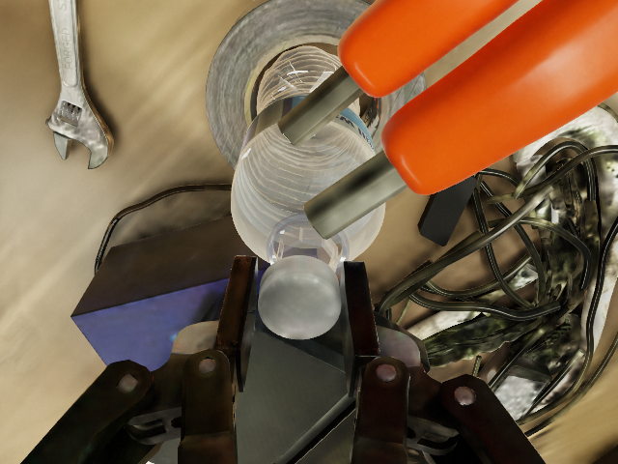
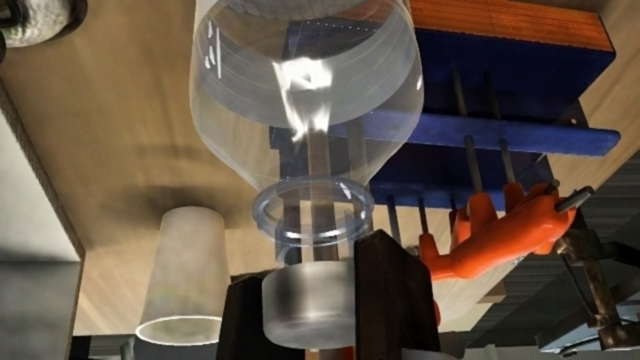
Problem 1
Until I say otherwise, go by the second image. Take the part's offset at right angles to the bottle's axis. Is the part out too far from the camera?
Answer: No
